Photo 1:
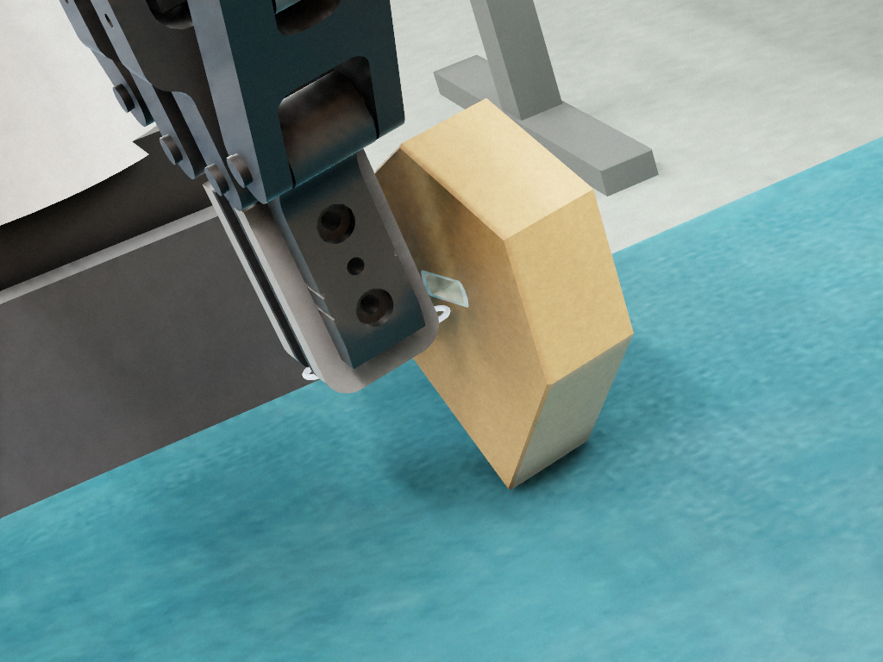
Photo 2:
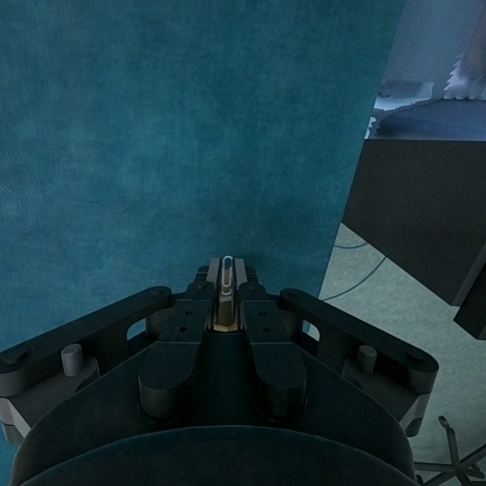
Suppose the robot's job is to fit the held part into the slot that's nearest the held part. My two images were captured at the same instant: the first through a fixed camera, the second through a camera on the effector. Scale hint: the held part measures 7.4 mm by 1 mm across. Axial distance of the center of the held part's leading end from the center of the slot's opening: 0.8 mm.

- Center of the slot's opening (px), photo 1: (444, 288)
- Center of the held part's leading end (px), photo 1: (448, 307)
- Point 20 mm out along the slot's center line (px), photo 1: (351, 342)
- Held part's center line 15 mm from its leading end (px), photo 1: (372, 345)
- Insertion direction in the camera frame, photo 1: [0.77, -0.46, 0.44]
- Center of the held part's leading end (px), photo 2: (226, 294)
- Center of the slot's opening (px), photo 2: (227, 298)
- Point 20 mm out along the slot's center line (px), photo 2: (222, 271)
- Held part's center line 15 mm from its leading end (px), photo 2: (226, 274)
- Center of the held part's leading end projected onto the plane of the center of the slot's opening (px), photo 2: (226, 295)
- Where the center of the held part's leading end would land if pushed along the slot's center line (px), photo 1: (451, 305)
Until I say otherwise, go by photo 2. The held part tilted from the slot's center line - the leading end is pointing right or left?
Left
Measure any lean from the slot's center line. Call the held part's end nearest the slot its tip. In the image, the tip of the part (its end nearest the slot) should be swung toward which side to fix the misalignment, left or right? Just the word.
right
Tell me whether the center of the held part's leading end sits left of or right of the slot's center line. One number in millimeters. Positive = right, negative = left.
-0.2
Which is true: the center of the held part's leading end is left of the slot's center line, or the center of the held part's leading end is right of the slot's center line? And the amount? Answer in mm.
0.2 mm left
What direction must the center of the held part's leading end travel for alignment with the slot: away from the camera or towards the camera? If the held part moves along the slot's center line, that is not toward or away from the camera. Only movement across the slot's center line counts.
Towards
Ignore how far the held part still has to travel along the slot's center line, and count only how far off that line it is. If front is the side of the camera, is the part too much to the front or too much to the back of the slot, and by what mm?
Too much to the back, 3.3 mm.
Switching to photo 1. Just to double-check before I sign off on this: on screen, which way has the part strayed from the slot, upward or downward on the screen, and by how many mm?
Downward, 3.2 mm
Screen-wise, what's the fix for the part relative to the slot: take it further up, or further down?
Take it further up on the screen.
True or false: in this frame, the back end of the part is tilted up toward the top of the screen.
True
